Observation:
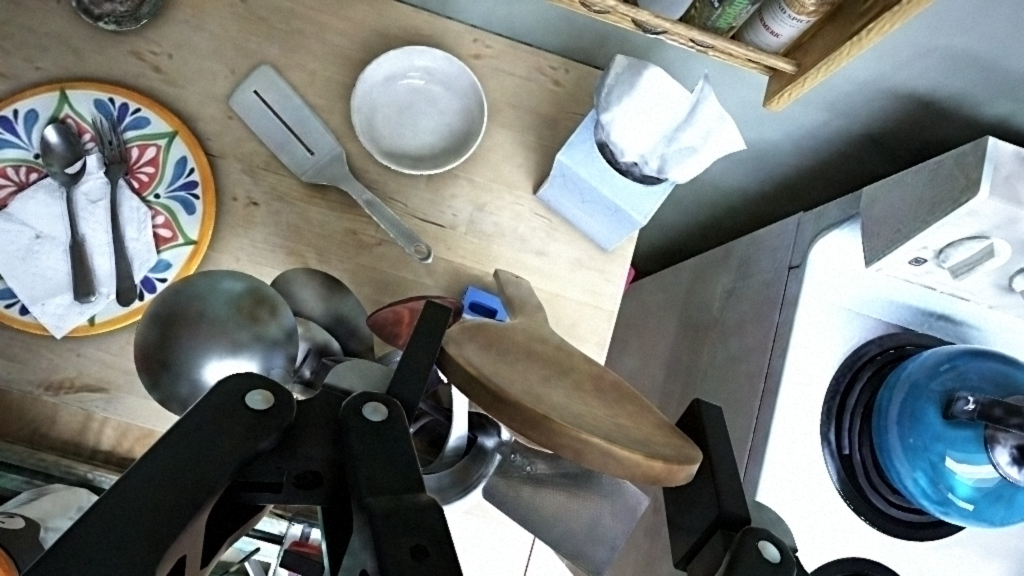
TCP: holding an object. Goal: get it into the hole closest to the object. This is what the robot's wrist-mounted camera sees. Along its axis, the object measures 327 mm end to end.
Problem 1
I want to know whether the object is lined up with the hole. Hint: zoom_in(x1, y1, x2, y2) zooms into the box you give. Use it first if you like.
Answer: zoom_in(460, 220, 590, 350)
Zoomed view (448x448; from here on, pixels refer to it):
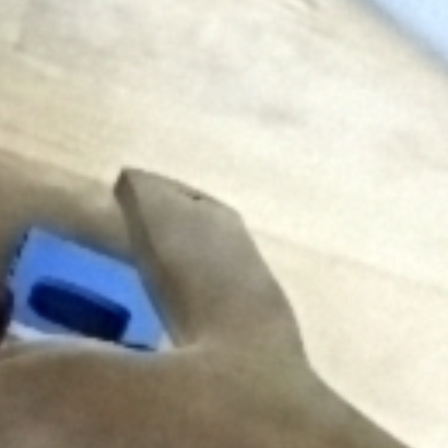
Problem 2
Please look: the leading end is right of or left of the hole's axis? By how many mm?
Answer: left, 1 mm
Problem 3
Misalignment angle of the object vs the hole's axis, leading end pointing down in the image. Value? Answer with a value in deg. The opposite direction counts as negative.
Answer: -14.0
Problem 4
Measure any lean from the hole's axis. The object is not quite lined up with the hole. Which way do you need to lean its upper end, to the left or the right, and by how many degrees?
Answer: To the right, 4.5°
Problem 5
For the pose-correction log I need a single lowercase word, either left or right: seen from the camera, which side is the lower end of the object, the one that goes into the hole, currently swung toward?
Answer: right
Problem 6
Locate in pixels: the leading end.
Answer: (176, 200)
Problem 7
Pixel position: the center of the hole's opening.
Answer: (79, 309)
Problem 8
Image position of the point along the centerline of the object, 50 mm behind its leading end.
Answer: (190, 228)
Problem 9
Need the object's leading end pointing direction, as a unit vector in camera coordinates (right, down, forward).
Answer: [-0.05, -0.11, 0.99]
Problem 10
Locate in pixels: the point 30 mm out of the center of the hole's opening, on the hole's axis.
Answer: (88, 299)
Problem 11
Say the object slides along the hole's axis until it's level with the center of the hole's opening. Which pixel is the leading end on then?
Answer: (77, 308)
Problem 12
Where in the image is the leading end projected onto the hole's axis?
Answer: (179, 202)
